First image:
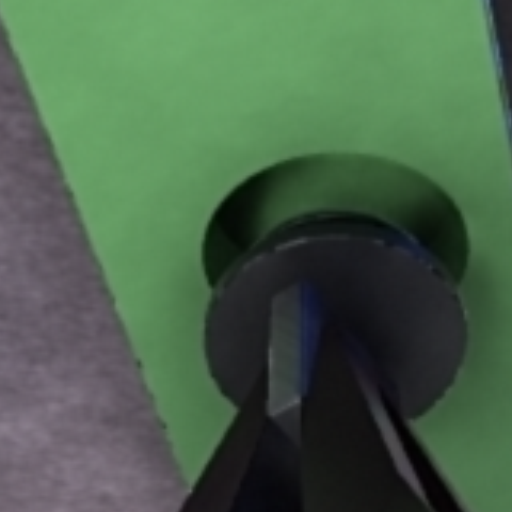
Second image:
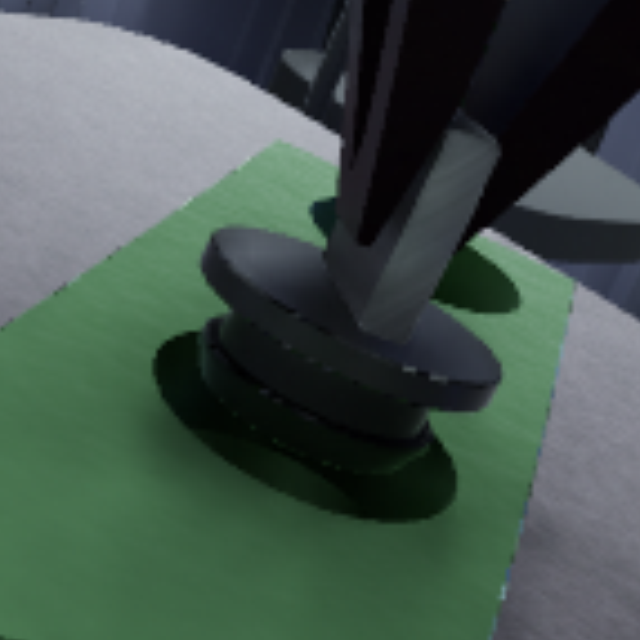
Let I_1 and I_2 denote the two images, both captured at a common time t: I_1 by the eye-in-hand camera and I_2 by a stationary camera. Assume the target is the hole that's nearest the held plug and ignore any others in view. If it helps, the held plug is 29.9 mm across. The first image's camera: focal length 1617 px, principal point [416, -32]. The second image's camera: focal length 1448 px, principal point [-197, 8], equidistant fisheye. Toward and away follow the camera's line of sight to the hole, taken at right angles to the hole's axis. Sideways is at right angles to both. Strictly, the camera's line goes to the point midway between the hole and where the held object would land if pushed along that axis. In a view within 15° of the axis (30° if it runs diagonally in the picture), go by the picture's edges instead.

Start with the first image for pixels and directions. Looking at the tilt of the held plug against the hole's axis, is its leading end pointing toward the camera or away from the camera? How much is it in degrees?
away, 6°
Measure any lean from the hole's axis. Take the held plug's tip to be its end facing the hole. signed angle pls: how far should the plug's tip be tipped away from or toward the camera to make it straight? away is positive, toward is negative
-6°
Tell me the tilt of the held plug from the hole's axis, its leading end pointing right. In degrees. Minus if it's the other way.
0
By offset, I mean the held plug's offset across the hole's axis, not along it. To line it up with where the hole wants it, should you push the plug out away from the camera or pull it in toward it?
Pull in
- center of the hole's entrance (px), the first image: [336, 254]
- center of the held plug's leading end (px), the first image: [335, 277]
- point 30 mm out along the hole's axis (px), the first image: [341, 456]
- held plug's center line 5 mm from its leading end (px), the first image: [335, 304]
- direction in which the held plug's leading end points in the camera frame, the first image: [-0.05, -0.46, 0.89]
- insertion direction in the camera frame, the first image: [-0.06, -0.55, 0.83]
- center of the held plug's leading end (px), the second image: [301, 414]
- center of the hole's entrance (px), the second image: [308, 419]
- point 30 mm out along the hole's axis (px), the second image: [443, 132]
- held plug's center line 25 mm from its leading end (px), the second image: [423, 170]
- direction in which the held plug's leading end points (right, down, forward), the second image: [-0.35, 0.91, 0.20]
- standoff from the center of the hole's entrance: 1 mm
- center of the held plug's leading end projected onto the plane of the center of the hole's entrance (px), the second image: [295, 425]
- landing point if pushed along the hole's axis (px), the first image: [335, 270]
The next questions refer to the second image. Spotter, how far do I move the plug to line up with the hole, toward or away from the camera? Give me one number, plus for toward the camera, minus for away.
-2 mm
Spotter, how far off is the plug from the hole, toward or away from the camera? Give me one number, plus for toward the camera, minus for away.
+2 mm
